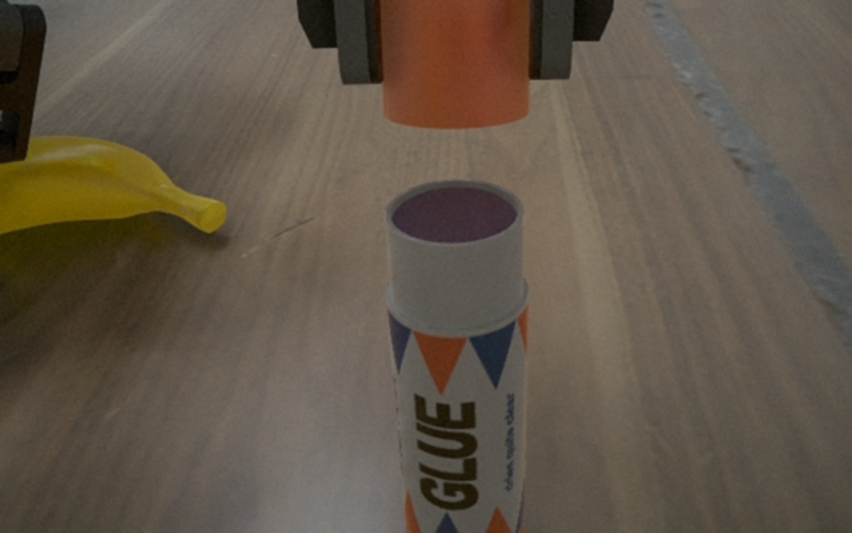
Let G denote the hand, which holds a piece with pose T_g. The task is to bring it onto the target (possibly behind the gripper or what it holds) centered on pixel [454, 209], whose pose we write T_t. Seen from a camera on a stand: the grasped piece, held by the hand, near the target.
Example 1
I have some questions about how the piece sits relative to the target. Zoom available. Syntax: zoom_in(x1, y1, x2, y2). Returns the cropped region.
zoom_in(260, 0, 650, 390)
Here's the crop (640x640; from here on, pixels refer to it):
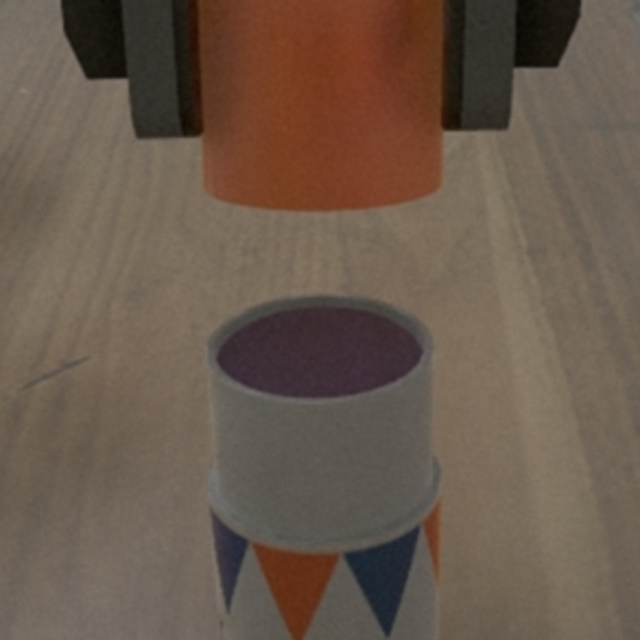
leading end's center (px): (322, 183)
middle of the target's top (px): (319, 343)
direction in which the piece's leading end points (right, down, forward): [0.02, 0.92, 0.38]
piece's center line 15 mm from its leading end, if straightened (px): (318, 53)
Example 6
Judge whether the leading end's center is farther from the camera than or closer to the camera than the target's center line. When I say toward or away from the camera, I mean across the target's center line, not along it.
farther
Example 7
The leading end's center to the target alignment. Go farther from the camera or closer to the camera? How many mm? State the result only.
closer, 16 mm
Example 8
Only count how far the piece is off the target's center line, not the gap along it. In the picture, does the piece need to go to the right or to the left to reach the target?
It needs to go to the left.
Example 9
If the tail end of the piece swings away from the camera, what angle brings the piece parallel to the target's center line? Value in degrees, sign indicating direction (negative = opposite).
-10
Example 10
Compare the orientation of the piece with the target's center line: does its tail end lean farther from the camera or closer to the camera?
farther
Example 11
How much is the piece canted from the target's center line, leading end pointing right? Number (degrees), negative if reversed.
-1
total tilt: 10°
